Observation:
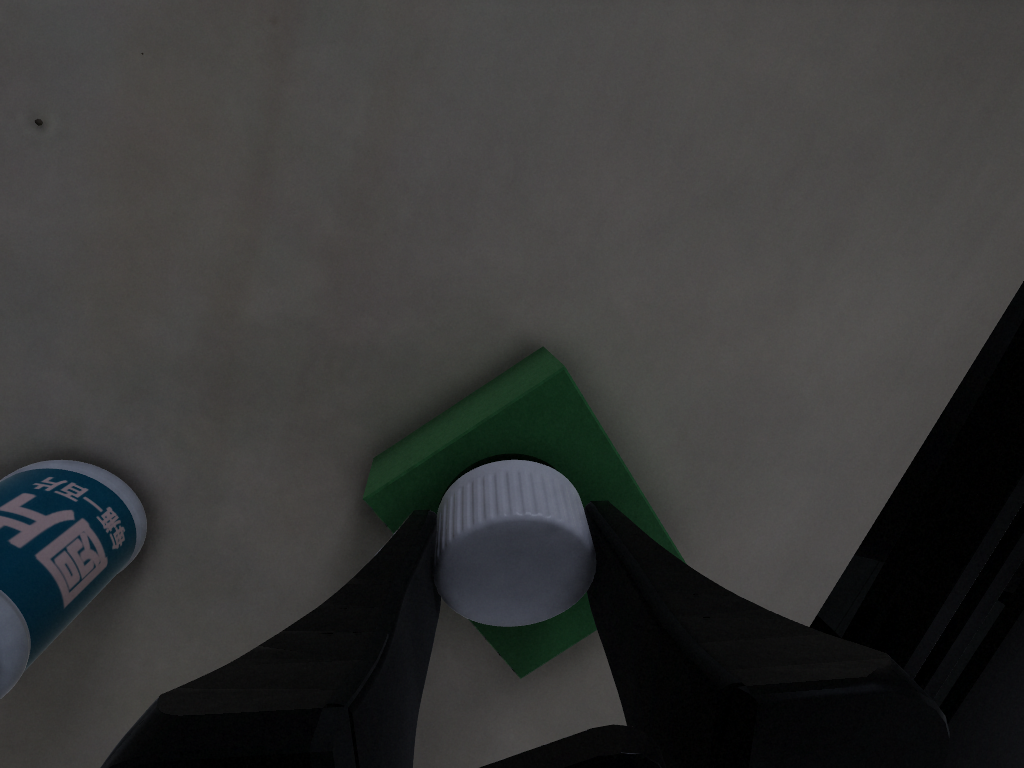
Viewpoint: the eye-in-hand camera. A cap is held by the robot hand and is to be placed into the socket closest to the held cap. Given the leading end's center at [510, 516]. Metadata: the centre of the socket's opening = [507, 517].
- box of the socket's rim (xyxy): [436, 453, 574, 577]
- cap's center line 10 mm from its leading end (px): [513, 547]
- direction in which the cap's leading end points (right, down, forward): [-0.08, -0.48, 0.87]
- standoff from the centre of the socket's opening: 9.8 mm
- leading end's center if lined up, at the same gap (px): [512, 538]
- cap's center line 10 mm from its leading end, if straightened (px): [516, 539]
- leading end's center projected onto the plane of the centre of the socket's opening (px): [504, 496]
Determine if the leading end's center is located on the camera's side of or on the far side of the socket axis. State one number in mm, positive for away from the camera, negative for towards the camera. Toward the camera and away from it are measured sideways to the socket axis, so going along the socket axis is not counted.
-6.4
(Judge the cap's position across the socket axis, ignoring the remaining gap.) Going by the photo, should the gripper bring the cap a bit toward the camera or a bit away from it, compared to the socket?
A bit away from the camera, 6.4 mm.
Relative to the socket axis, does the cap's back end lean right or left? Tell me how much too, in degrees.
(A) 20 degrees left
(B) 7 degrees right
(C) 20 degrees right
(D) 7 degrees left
D
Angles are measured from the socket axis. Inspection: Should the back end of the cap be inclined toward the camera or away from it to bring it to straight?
The back end should be inclined 11° toward the camera.
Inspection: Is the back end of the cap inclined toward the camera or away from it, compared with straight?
The back end is inclined 11° away from the camera.
